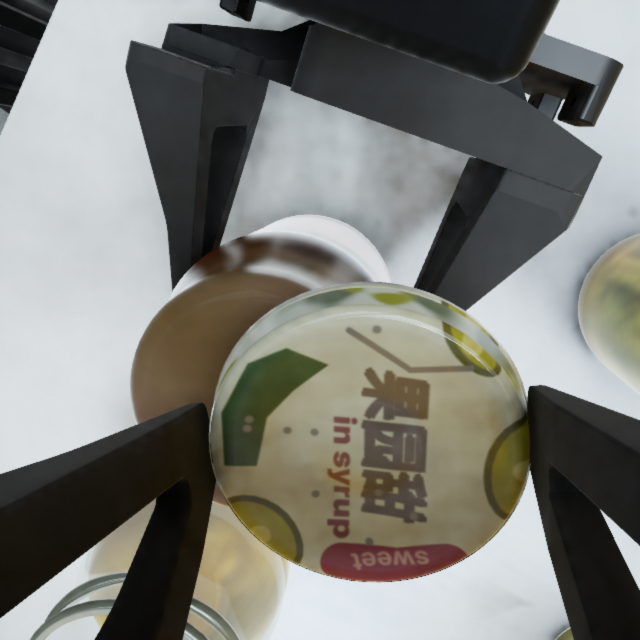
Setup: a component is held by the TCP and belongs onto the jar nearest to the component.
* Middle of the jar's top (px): (247, 404)
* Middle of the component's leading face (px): (367, 429)
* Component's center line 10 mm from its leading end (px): (365, 459)
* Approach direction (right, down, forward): [0.10, -0.23, 0.97]
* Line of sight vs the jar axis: 25°
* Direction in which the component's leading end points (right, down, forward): [0.10, -0.35, 0.93]
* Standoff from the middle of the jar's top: 9.0 mm
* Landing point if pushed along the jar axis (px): (368, 411)

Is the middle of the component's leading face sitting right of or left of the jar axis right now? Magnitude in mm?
Right, 24.0 mm

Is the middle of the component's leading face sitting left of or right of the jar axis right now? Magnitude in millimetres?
Right, 24.0 mm

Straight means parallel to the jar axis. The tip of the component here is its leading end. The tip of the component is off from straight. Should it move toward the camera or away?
away

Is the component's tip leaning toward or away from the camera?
It's leaning toward the camera.
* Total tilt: 7°
